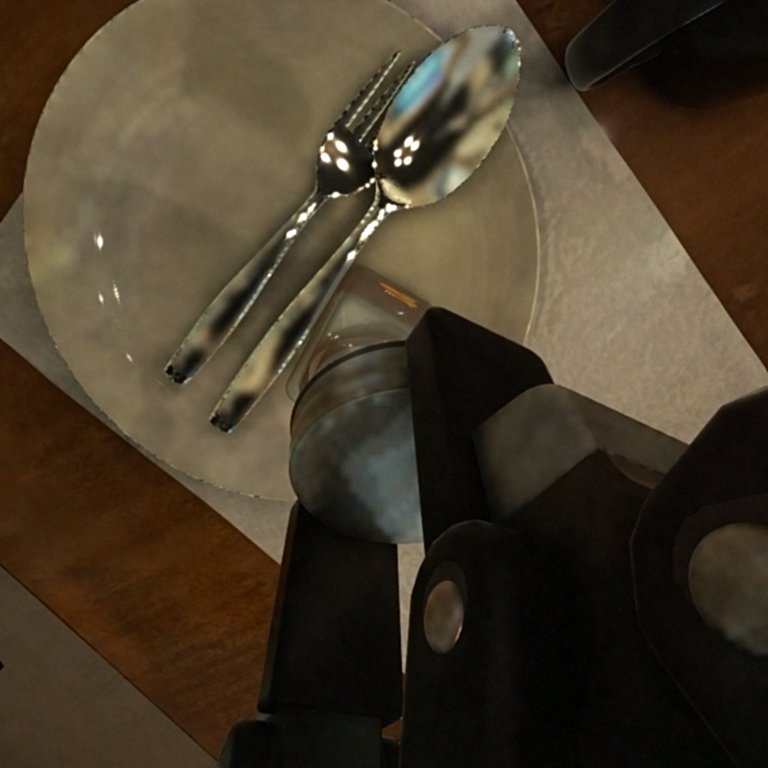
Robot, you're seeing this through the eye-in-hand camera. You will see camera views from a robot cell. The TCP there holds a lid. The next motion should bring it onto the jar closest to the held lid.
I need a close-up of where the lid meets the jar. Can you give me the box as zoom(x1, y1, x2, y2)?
zoom(200, 210, 650, 660)
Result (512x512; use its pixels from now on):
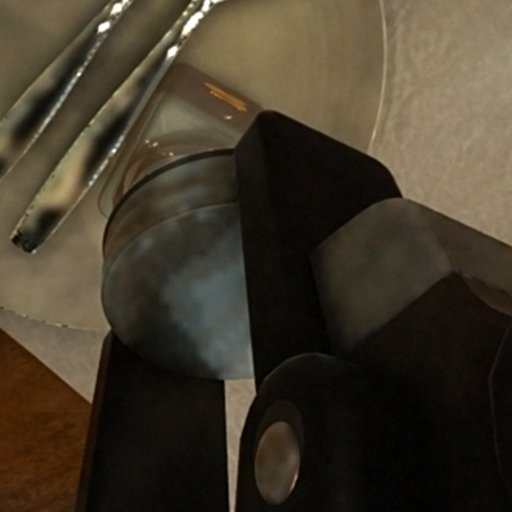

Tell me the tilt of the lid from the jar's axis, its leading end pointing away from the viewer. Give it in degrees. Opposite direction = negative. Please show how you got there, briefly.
If it were straight, the lid would be seen about 26° from end-on
It's seen about 45° from end-on
Its rear end leans 45 - 26 = 19° away from the viewer, so its leading end points toward the viewer
So: -19

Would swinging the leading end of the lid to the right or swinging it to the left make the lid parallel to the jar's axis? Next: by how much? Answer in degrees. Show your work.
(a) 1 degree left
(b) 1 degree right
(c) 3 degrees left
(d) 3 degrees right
Leading end at (233, 253)
10 mm back along its center line: (238, 299)
If it were straight, that would be at (235, 282)
The difference has a component of 4.0 px to the right
At about 6.54 px/mm, that's 4.0 / 6.54 = 0.6 mm
Its rear end leans asin(0.6 / 10) = 3° that way, so its leading end points to the left
So: d

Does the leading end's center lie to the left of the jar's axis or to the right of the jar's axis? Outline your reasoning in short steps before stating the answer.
Leading end at (233, 253), jar at (188, 219)
Gap along the axis ≈ 35.9 mm
Pushed straight on, it lands at (229, 184)
Its miss has a component of 38.9 px to the right
Scale that way ≈ 4.19 px/mm
Offset = 38.9 / 4.19 = 9.3 mm
So: right

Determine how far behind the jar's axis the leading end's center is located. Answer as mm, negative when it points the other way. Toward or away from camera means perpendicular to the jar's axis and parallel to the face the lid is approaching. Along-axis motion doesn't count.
-9.3

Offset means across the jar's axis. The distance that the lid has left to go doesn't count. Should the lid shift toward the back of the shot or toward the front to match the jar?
Toward the back
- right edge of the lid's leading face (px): (361, 254)
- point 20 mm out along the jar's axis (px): (183, 257)
